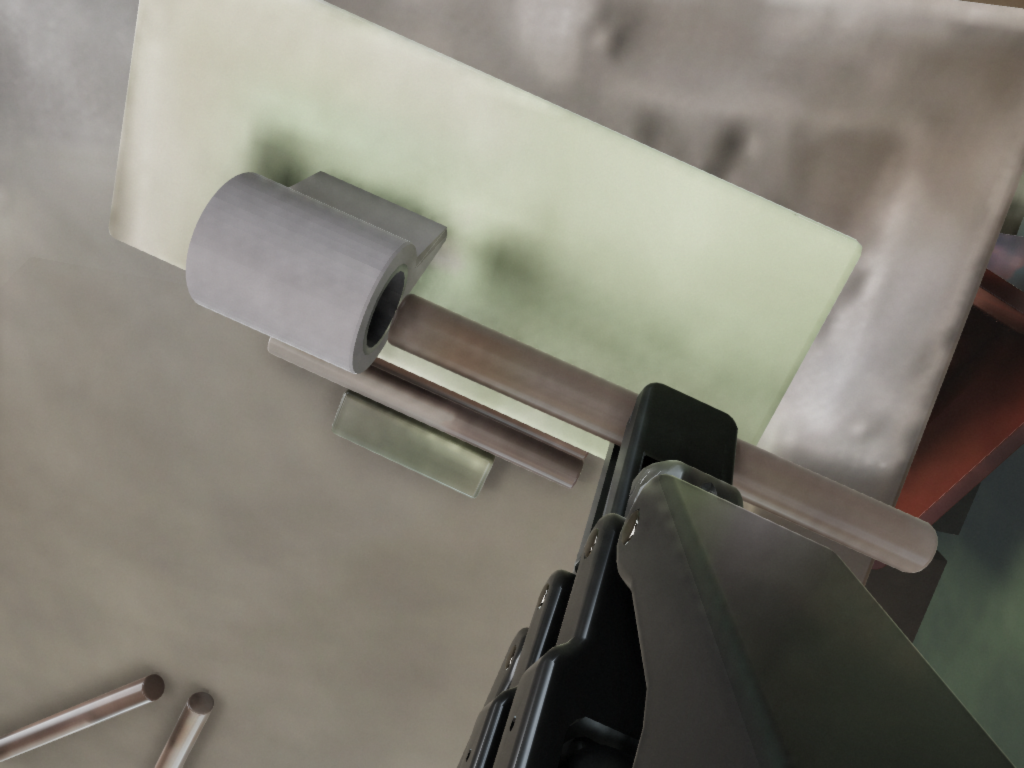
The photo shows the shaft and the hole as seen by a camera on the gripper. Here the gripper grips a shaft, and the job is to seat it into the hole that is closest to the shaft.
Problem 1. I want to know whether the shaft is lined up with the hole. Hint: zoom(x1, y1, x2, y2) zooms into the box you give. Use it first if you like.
zoom(330, 160, 570, 400)
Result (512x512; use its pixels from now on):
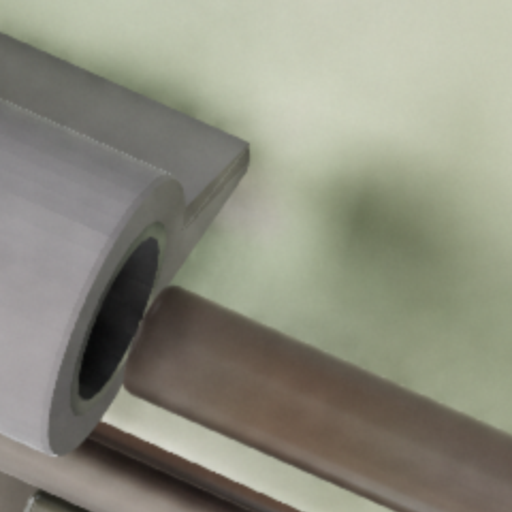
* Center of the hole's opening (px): (119, 319)
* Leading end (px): (145, 335)
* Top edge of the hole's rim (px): (155, 237)
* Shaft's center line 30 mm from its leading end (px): (414, 455)
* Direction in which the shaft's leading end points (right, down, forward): [-0.91, -0.41, -0.02]
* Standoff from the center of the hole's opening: 2.5 mm
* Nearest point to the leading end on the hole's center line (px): (142, 329)
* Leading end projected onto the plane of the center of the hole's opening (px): (122, 325)
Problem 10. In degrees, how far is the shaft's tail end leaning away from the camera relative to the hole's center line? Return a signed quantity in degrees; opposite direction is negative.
1
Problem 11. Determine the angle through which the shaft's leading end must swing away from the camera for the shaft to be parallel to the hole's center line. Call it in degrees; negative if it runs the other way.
1
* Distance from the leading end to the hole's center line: 2.2 mm
